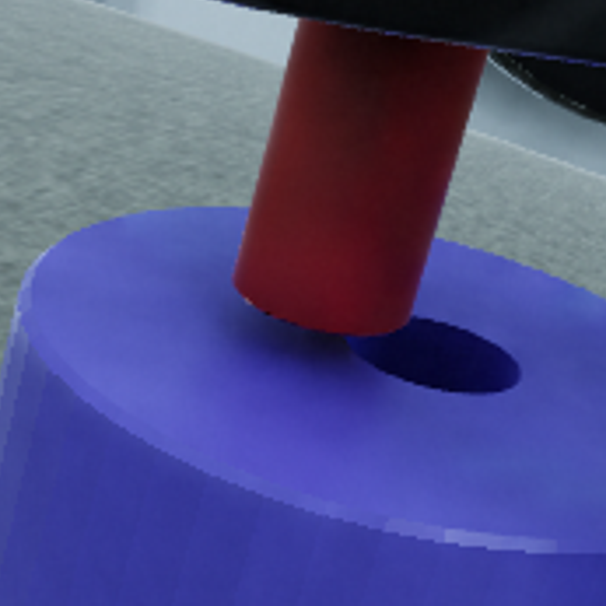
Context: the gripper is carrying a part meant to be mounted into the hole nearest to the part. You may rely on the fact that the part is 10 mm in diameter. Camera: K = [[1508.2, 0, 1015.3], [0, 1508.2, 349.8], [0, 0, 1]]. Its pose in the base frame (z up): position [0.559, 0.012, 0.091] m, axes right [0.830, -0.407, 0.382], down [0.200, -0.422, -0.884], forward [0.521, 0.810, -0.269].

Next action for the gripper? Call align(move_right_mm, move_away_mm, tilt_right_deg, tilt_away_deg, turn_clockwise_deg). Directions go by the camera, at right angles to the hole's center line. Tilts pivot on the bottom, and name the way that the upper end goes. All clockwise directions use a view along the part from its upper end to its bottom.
align(7.1, 2.1, 1, 1, 0)
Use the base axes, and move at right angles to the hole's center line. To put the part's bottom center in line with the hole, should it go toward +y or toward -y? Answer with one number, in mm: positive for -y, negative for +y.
-0.8
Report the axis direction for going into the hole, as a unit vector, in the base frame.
[0.00, 0.00, -1.00]
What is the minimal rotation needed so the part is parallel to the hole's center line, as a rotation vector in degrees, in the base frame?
[-1, 1, 0]
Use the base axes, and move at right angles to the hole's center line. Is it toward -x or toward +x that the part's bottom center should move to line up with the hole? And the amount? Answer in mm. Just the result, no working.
+x, 7.3 mm
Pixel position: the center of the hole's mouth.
[435, 353]
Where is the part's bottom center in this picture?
[322, 300]
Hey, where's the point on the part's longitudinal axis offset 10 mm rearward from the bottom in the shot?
[364, 147]
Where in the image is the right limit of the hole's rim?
[521, 375]
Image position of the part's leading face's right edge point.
[408, 322]
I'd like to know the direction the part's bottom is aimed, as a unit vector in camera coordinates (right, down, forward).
[-0.38, 0.88, 0.28]
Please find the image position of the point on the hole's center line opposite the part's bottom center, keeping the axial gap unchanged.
[445, 320]
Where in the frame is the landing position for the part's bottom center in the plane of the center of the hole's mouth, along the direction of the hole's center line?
[312, 335]
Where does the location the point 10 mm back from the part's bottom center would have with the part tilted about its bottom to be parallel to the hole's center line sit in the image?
[366, 147]
